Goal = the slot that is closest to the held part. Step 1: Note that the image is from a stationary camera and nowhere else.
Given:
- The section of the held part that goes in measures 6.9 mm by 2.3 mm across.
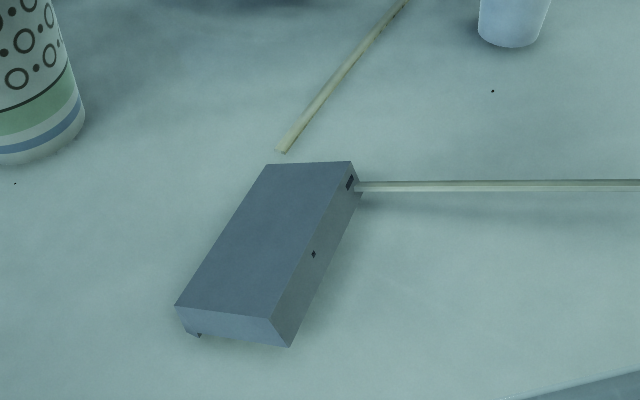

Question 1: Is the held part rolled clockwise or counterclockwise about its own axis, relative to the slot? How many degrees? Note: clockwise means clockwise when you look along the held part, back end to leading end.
Can't tell exactly from this view: somewhere between 29 deg clockwise and 0 deg. A closer look or another angle would help.
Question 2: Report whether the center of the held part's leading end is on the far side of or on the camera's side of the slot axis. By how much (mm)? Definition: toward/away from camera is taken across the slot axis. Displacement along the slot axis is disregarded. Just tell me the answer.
far side, 3.4 mm
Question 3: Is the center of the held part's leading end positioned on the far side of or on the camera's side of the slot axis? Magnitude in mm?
far side, 3.4 mm
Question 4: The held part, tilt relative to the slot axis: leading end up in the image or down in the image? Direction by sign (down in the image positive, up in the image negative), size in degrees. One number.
-1
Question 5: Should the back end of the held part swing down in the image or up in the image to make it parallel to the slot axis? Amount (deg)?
up, 1 deg
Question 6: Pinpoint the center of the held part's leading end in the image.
[357, 186]
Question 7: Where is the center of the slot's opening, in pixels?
[349, 182]
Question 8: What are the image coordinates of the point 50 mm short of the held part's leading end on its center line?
[473, 186]
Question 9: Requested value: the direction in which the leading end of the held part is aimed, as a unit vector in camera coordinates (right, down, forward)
[-0.85, -0.01, 0.53]
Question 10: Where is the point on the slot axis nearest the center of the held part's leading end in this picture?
[353, 182]
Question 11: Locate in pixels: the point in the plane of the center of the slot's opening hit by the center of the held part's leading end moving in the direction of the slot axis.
[353, 186]
